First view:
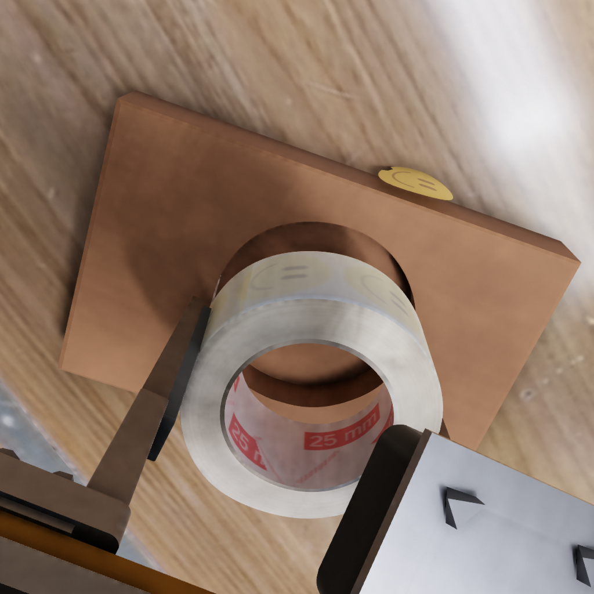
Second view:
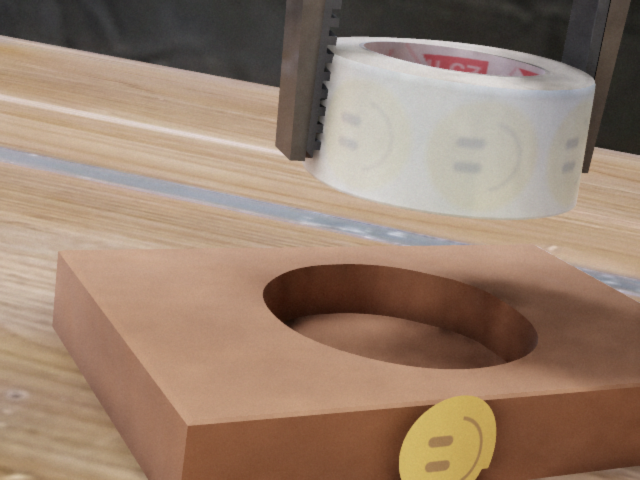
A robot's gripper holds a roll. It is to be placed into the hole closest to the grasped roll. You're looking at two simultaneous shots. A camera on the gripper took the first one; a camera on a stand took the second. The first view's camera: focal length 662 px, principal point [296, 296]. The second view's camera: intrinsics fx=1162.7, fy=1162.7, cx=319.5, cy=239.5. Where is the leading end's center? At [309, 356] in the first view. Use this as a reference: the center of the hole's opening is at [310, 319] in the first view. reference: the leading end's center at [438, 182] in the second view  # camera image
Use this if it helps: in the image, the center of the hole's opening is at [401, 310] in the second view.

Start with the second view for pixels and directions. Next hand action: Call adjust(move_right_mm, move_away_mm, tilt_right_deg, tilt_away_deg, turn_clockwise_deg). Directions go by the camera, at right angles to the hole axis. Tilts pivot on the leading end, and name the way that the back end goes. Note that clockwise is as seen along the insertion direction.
adjust(-3.7, 3.7, 2, 0, 0)
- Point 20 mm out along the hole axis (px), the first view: [308, 347]
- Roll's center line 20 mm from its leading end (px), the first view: [307, 395]
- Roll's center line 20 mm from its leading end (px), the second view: [450, 101]
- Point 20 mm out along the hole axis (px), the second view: [414, 236]
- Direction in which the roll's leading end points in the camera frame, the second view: [-0.11, 0.95, 0.28]
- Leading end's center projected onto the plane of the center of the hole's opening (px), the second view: [414, 318]
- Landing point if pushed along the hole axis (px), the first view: [312, 306]
